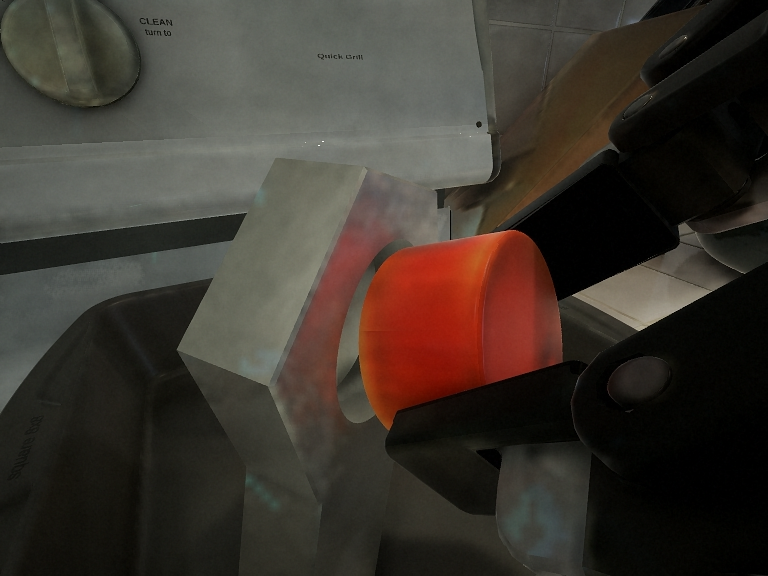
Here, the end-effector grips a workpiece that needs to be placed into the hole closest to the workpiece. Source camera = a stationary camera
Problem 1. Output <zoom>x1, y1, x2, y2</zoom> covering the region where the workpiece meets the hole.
<zoom>250, 100, 640, 490</zoom>
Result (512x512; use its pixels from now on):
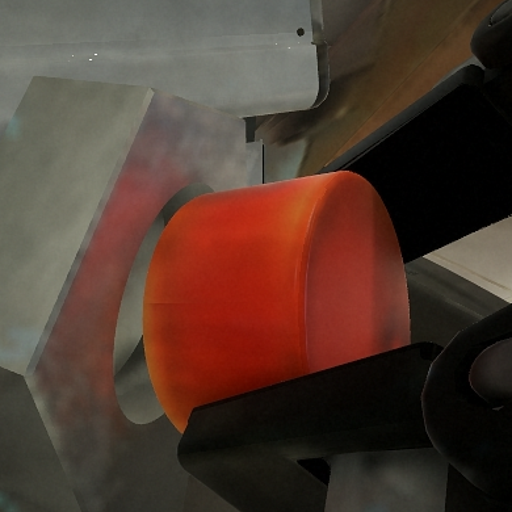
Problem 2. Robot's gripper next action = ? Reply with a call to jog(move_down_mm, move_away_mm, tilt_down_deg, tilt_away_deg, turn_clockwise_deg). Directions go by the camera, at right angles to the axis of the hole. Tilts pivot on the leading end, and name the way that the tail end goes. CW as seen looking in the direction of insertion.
jog(-0.1, 0.6, 12, 18, 0)
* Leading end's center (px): [225, 316]
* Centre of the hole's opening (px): [180, 303]
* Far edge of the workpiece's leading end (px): [284, 325]
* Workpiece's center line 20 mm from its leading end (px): [337, 317]
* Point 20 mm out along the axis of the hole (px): [288, 333]
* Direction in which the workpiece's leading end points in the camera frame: [-0.77, 0.07, 0.63]
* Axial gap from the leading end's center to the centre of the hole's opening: 9.0 mm
